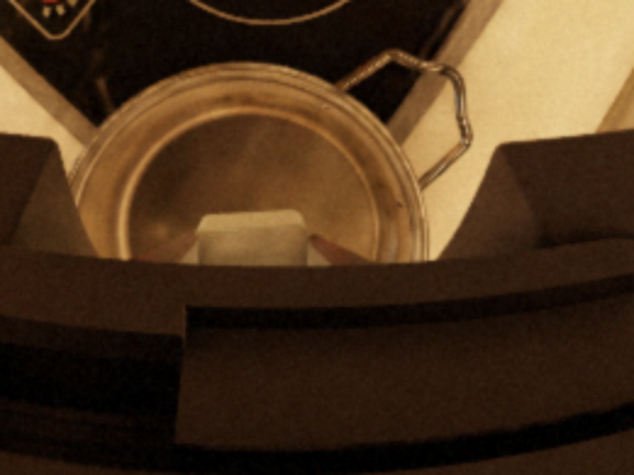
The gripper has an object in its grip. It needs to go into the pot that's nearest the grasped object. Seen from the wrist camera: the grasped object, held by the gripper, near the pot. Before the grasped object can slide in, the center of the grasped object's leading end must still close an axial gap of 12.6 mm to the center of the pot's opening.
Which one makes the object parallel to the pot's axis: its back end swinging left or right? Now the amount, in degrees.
left, 7°

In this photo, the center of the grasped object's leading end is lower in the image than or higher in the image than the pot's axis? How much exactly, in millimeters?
higher, 0.3 mm

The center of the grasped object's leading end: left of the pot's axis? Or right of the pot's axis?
right

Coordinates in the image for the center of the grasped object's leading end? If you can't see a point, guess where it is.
(254, 258)

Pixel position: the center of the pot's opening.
(235, 249)

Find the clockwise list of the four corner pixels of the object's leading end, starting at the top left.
(200, 214), (300, 206), (307, 299), (208, 306)

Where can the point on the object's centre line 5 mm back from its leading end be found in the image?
(254, 262)

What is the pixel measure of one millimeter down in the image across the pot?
3.6

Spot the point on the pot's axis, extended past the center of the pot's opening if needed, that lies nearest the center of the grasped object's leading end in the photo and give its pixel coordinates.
(227, 258)

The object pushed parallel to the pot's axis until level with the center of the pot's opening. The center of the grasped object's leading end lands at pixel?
(260, 249)
